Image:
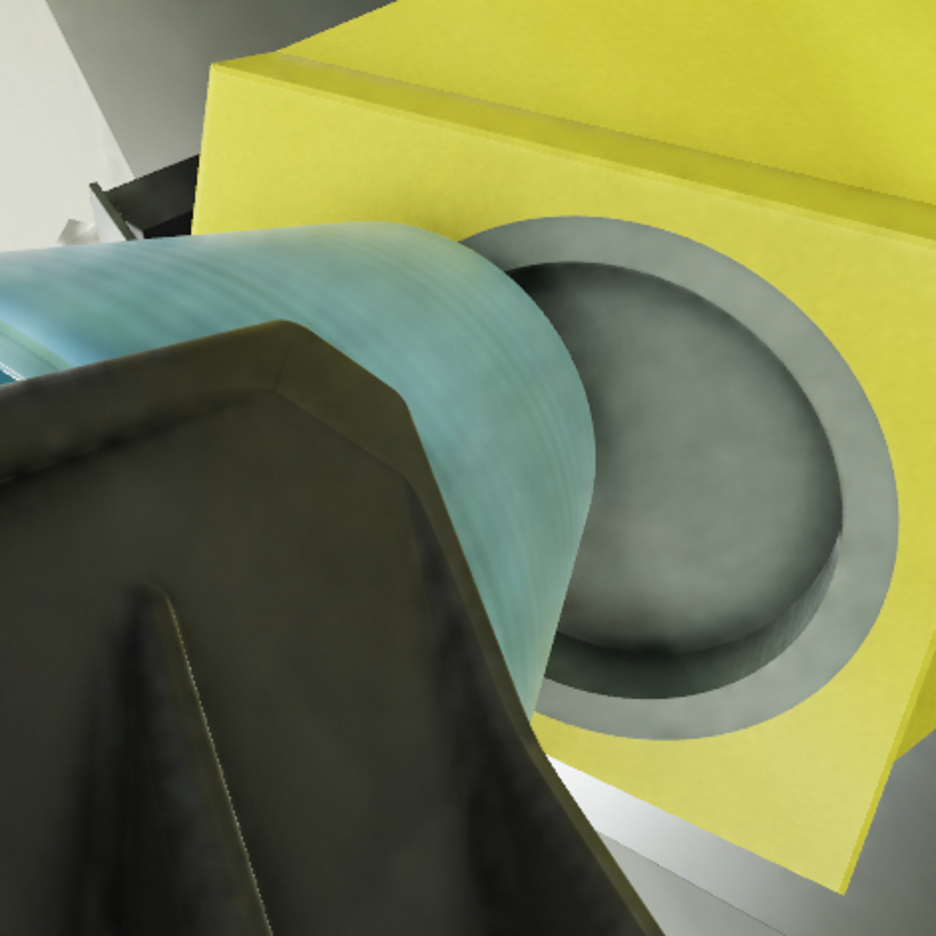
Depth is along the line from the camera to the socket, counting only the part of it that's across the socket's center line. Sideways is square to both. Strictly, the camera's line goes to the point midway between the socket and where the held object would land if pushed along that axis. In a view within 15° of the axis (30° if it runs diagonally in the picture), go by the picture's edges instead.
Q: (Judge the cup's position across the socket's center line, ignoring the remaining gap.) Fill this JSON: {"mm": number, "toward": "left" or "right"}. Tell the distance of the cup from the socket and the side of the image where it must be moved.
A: {"mm": 24.0, "toward": "right"}

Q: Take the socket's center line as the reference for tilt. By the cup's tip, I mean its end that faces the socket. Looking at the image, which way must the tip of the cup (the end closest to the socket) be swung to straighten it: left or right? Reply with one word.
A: left
